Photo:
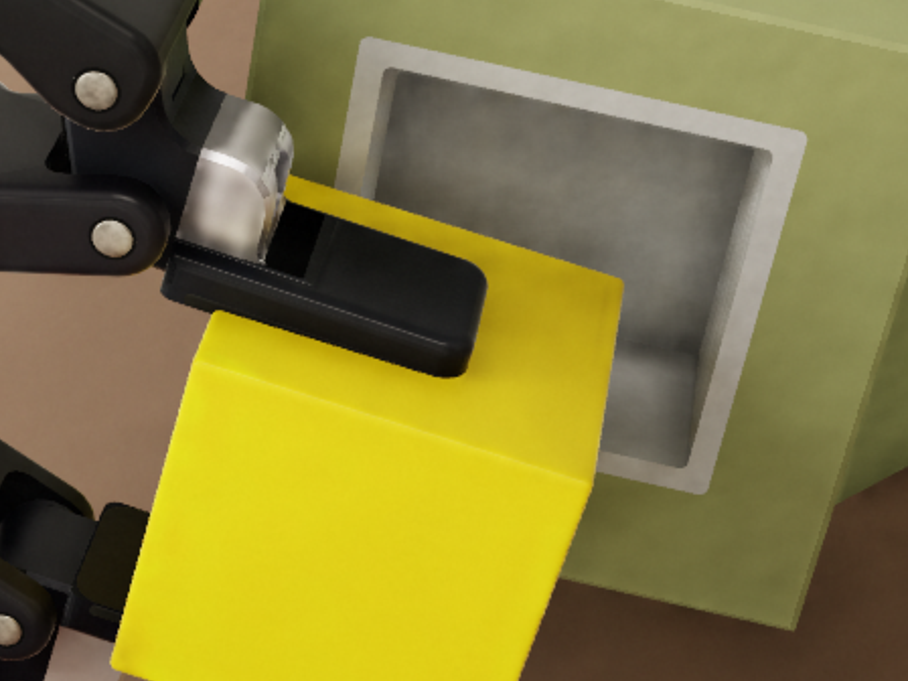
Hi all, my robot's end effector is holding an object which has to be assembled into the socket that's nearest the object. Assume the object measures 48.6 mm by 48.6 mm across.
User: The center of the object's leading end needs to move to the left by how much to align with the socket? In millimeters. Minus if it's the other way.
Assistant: -15.1
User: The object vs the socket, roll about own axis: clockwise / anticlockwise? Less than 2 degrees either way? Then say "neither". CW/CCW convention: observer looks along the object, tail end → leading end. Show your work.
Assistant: Across its leading end, its midline runs from (229, 316) to (572, 424)
Matched to the socket, that would run from (226, 330) to (576, 410)
So it's rolled about 6° clockwise
Answer: Clockwise
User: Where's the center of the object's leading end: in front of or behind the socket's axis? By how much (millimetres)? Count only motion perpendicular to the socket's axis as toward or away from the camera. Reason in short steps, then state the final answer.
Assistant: Leading end at (400, 370), socket at (540, 274)
Gap along the axis ≈ 1.8 mm
Pushed straight in, it lands at (402, 363)
Its miss has a component of 118.2 px away from the viewer
Scale that way ≈ 6.31 px/mm
Offset = 118.2 / 6.31 = 18.7 mm
Answer: Behind, 18.7 mm
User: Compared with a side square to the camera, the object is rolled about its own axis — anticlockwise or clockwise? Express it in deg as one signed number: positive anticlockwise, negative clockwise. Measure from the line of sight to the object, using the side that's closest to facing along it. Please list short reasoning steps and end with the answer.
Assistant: Across its leading end, its midline runs from (229, 316) to (572, 424)
Square to the camera, that would run from (228, 321) to (574, 419)
So it's rolled about 2° clockwise
Answer: -2
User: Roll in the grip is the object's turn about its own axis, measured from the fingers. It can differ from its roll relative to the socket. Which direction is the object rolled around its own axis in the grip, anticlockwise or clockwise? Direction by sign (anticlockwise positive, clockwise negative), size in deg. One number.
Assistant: 1
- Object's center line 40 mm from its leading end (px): (352, 540)
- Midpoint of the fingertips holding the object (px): (433, 502)
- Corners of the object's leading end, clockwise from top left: (271, 165), (627, 277), (521, 561), (189, 457)
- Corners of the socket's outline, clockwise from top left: (384, 65), (774, 151), (686, 469), (324, 388)
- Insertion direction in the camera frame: [0.16, -0.52, 0.84]
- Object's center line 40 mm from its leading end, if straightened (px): (353, 545)
